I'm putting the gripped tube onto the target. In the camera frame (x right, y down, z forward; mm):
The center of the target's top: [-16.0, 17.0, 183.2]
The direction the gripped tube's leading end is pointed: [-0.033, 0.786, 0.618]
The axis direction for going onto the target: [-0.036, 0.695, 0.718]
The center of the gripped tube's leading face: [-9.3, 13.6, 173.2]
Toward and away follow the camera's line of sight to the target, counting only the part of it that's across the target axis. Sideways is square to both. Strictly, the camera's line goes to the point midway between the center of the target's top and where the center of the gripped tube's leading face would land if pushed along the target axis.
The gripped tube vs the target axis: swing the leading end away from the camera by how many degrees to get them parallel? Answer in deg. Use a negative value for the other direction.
8
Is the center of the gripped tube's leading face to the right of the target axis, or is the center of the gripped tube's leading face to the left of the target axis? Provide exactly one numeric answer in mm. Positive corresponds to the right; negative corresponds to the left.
6.0
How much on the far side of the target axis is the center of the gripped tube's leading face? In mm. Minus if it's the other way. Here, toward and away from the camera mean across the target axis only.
-4.9
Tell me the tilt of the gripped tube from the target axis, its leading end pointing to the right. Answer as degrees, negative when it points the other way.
0
